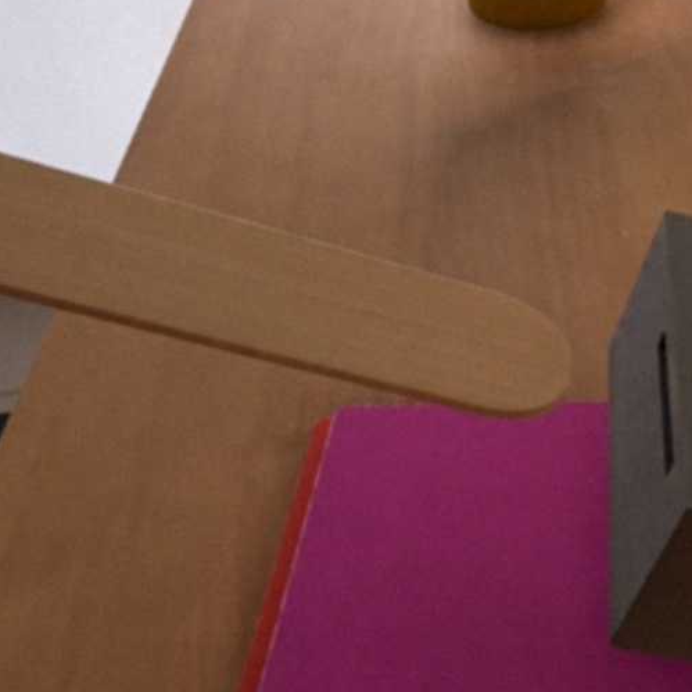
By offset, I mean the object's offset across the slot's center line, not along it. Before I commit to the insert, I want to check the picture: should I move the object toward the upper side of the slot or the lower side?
Move it toward the lower side in the picture.

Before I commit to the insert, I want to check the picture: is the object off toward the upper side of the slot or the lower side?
It's off toward the upper side in the picture.

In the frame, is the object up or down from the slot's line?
It's up from the line in the frame.

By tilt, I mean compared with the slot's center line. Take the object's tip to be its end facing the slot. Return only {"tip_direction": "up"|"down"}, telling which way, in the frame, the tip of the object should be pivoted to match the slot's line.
{"tip_direction": "up"}

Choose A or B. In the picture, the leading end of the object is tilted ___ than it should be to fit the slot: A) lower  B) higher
A

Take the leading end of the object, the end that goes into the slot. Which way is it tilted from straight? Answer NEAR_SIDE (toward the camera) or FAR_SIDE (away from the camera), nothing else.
FAR_SIDE

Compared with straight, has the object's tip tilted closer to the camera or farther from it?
Farther from the camera.

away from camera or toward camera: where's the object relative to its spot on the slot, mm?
away from camera, 3.3 mm

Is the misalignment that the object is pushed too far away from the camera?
Yes

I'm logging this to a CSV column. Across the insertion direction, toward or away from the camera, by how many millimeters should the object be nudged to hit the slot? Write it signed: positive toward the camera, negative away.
3.3
